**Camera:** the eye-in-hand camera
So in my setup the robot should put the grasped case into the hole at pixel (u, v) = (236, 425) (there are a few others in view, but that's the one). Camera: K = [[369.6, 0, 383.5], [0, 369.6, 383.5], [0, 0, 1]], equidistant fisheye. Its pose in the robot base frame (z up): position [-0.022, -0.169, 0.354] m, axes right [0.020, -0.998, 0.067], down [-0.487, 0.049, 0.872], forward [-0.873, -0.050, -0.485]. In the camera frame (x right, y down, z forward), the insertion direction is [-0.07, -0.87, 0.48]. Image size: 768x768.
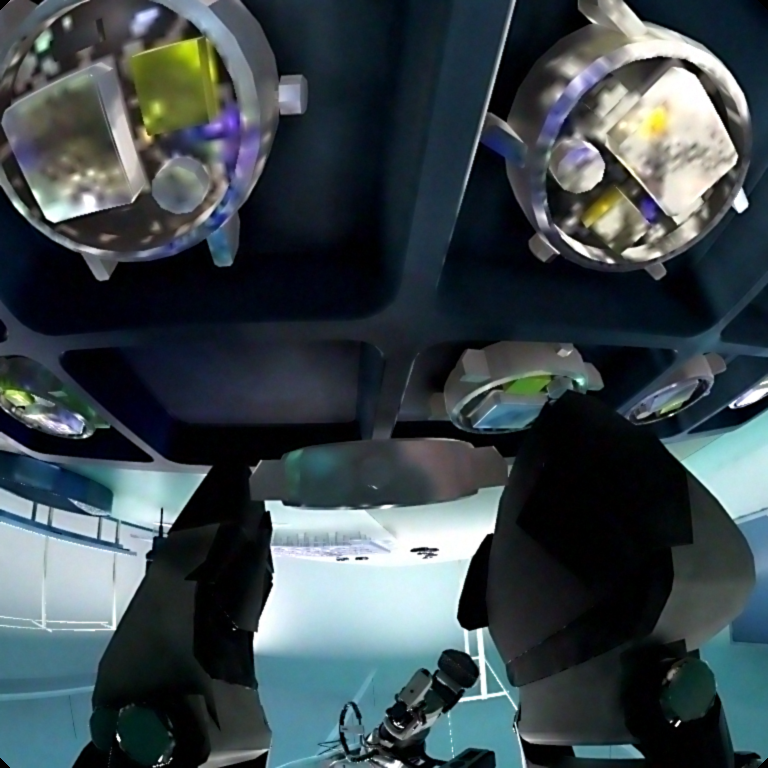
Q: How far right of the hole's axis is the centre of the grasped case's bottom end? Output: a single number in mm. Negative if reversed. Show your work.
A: Leading end at (377,450), hole at (236,425)
Gap along the axis ≈ 9.4 mm
Pushed straight in, it lands at (374,405)
Its miss has a component of 137.7 px right
Scale that way ≈ 4.74 px/mm
Offset = 137.7 / 4.74 = 29.1 mm
Answer: +29.1

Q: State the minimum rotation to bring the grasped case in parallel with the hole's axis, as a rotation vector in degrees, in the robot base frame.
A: [0, 13, 0]

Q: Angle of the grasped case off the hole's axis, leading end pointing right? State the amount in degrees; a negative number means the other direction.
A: -3

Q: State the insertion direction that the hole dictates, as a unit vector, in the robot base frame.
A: [0.00, 0.00, -1.00]

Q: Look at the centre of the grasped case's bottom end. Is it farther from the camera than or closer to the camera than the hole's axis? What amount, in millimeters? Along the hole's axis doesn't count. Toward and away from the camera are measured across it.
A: 13.5 mm closer

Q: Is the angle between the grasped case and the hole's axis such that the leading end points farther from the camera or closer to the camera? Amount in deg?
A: 13° closer

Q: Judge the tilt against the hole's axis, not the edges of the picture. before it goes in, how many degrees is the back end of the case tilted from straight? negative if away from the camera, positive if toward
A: -13°
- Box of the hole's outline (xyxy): [48, 340, 387, 465]
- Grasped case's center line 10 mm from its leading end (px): (380,502)
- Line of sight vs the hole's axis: 68°
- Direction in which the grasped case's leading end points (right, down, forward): [-0.06, -0.96, 0.27]
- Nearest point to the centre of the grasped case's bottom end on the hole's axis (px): (233,465)
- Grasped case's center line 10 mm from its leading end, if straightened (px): (380,502)
